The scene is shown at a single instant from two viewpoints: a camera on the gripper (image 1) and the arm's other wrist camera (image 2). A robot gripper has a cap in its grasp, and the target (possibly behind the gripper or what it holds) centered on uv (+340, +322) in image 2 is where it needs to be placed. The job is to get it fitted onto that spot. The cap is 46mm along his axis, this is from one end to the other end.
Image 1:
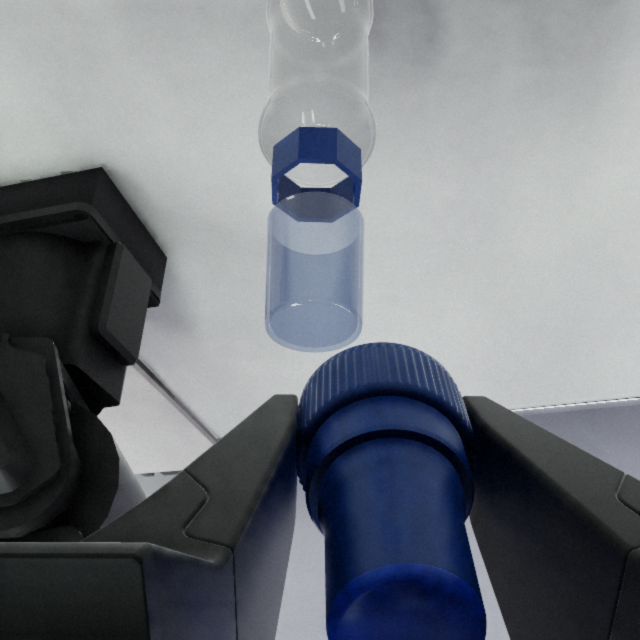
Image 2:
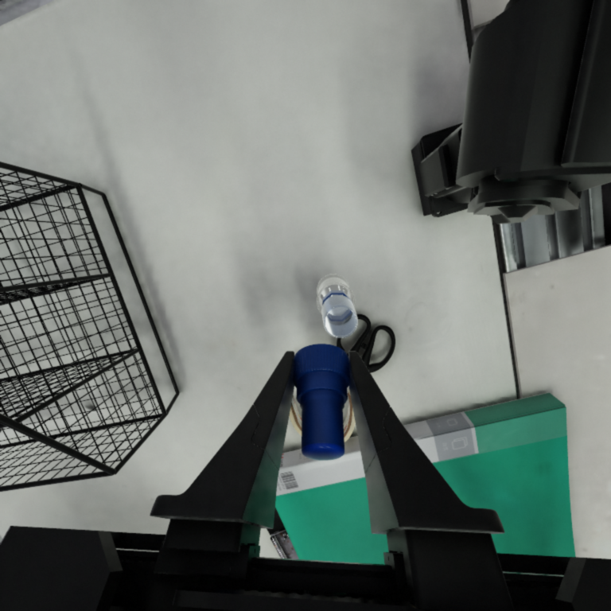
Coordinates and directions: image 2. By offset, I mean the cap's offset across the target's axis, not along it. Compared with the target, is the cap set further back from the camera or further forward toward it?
Further back

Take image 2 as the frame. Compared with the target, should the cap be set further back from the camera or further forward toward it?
Further forward

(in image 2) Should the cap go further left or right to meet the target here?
right

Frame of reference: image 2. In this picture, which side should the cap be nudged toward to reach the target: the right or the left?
It should be nudged toward the right.

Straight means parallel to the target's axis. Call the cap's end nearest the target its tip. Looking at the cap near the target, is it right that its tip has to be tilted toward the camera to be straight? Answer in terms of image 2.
No

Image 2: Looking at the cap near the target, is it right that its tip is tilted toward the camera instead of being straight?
Yes

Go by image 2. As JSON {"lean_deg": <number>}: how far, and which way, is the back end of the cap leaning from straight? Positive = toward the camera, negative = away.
{"lean_deg": -33}
